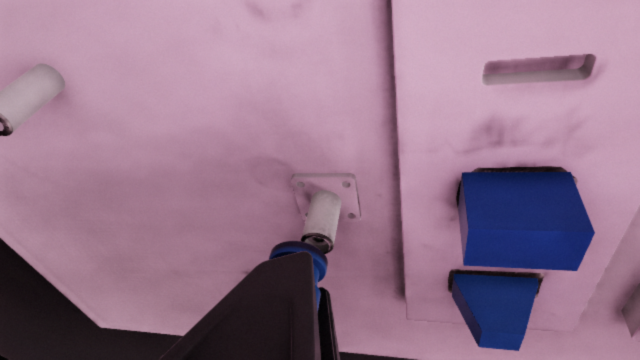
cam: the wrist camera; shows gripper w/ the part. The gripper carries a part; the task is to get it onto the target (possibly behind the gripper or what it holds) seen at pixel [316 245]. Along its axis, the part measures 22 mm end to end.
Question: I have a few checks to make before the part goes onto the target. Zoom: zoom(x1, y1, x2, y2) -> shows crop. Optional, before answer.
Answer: zoom(250, 190, 350, 290)
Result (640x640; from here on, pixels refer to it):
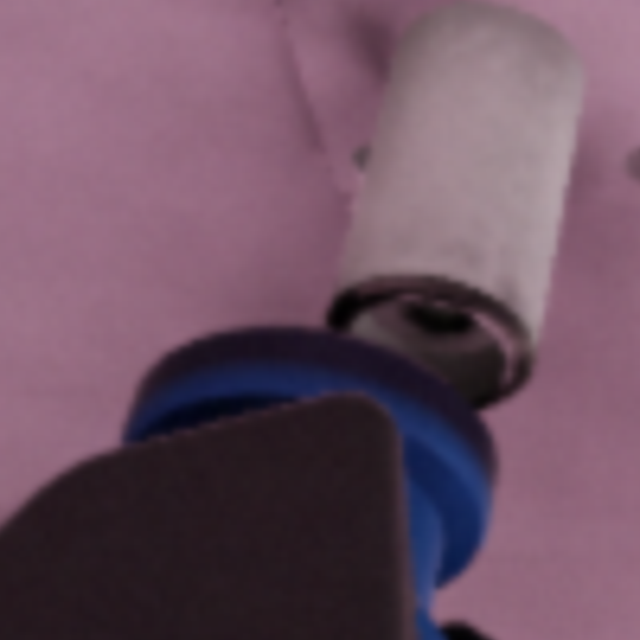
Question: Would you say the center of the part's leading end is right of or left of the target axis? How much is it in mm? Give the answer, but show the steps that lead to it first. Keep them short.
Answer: Leading end at (315, 435), target at (427, 353)
Gap along the axis ≈ 3.5 mm
Pushed straight on, it lands at (334, 361)
Its miss has a component of 88.2 px left
Scale that way ≈ 25.48 px/mm
Offset = 88.2 / 25.48 = 3.5 mm
Answer: 3.5 mm left
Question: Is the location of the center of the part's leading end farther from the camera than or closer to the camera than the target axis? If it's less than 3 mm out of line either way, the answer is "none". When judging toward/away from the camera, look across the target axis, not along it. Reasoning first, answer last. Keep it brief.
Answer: Leading end at (315, 435), target at (427, 353)
Gap along the axis ≈ 3.5 mm
Pushed straight on, it lands at (334, 361)
Its miss has a component of 29.8 px farther from the camera
Scale that way ≈ 14.94 px/mm
Offset = 29.8 / 14.94 = 2.0 mm
Answer: none
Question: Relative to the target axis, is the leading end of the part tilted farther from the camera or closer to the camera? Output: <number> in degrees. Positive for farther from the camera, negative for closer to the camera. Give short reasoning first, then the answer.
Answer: If it were straight, the part would be seen about 57° from end-on
It's seen about 55° from end-on
Its rear end leans 57 - 55 = 2° closer to the camera, so its leading end points farther from the camera
Answer: 2
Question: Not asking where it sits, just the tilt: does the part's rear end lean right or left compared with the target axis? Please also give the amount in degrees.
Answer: 1° right
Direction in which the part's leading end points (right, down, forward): [0.14, -0.68, 0.72]
